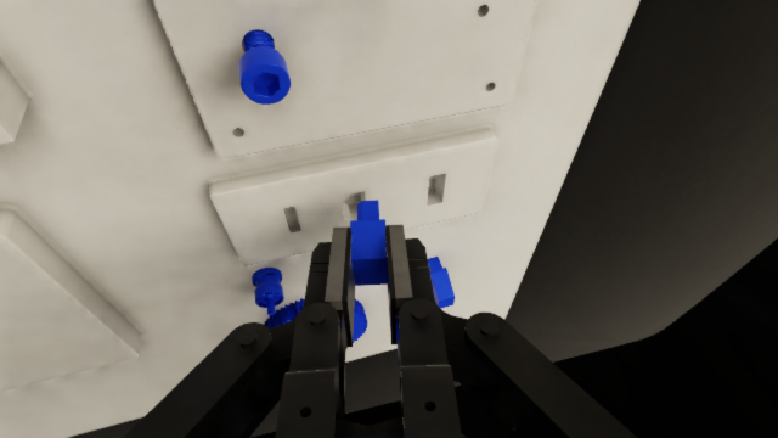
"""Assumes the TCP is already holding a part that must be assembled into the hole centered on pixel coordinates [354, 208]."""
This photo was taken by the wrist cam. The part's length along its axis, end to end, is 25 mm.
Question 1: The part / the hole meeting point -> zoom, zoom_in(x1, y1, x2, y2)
zoom_in(240, 80, 490, 330)
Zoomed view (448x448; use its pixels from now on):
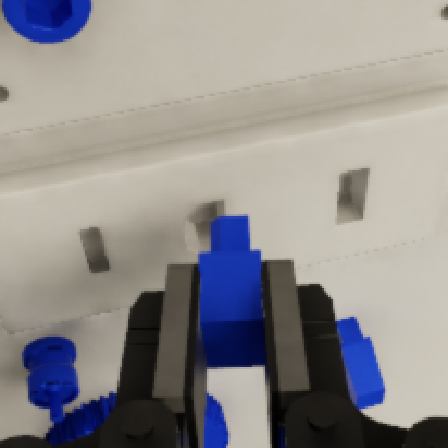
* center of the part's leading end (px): (231, 237)
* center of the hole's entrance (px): (205, 230)
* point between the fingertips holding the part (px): (233, 318)
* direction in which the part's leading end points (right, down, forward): [-0.04, -0.84, 0.54]
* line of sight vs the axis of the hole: 50°
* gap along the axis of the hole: 17.0 mm
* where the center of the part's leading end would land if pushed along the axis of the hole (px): (213, 182)
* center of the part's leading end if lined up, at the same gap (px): (222, 284)
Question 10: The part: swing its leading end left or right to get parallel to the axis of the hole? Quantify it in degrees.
left, 14°
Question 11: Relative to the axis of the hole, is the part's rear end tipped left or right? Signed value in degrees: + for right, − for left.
-14
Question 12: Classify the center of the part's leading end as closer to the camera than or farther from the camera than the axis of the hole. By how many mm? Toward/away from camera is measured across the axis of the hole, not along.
closer, 15.5 mm
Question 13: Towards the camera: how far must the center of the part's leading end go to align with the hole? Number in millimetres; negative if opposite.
-15.5
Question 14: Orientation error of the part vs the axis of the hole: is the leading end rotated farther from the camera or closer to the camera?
closer
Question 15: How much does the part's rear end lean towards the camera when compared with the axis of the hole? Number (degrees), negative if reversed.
-4
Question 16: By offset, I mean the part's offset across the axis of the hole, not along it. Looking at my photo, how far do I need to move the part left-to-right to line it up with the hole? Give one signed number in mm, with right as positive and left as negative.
-5.0 mm
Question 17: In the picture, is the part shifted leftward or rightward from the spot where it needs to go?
It's shifted rightward.
